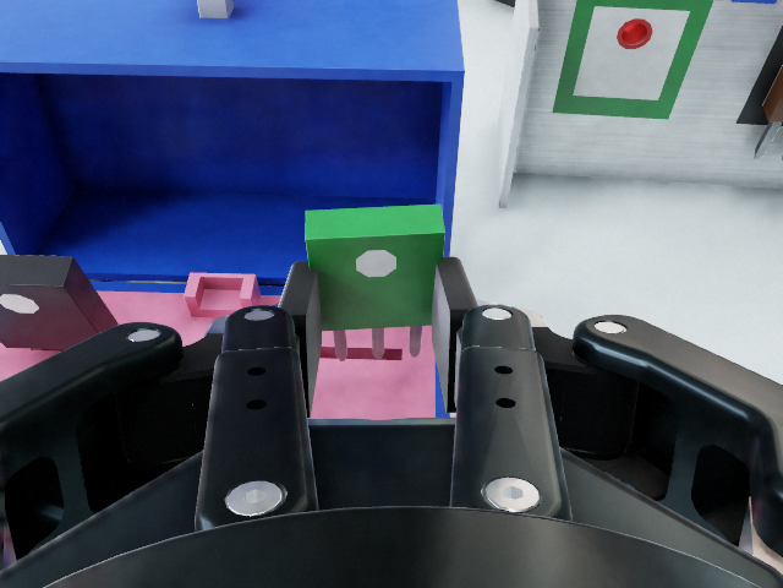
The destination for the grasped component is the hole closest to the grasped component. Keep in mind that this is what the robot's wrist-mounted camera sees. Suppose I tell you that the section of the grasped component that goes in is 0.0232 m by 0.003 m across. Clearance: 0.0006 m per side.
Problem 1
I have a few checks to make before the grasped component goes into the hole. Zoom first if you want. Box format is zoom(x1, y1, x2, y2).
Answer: zoom(210, 190, 520, 500)
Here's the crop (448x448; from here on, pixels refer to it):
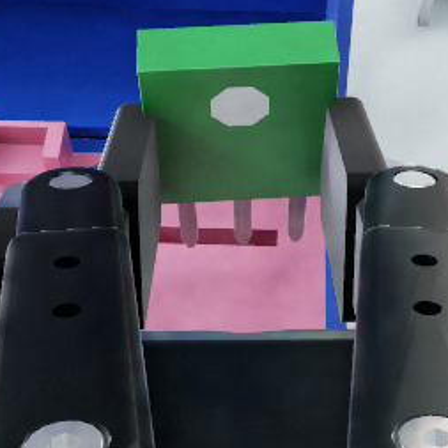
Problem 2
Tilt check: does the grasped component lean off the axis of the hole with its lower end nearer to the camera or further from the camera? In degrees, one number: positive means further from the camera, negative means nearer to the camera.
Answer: 0
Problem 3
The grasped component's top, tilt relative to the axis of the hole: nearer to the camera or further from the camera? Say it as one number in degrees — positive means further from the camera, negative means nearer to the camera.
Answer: 0
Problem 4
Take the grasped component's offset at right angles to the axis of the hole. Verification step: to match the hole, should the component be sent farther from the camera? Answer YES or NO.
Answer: YES
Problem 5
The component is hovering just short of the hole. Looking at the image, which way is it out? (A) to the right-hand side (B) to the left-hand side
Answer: A
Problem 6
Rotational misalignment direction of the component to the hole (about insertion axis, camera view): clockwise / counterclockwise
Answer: counterclockwise
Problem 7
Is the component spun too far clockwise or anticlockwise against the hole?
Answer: anticlockwise
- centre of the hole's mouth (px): [216, 236]
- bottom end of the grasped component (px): [243, 242]
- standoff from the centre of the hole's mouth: 8.0 mm
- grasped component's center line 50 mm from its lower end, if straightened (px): [239, 64]
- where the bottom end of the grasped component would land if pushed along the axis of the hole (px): [243, 264]
